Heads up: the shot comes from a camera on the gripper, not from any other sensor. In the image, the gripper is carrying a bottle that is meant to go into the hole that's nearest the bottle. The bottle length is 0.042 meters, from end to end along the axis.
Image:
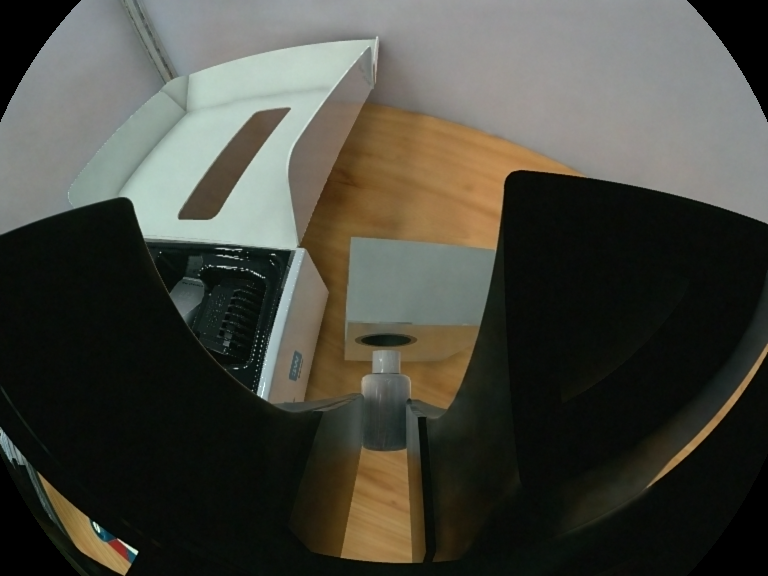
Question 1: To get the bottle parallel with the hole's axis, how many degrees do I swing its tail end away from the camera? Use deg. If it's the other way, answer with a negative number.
-4

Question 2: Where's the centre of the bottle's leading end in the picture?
(386, 351)

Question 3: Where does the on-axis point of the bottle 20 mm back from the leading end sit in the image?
(386, 398)

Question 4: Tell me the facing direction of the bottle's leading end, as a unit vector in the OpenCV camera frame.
[0.01, -0.94, 0.34]

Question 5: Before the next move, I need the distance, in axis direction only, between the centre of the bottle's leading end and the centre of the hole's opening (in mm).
5.7

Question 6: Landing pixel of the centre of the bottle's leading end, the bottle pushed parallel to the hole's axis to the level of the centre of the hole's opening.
(386, 338)

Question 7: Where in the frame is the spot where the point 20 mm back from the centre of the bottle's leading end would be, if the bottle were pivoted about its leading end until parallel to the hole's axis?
(386, 398)

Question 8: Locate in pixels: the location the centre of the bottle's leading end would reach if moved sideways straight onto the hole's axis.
(386, 353)
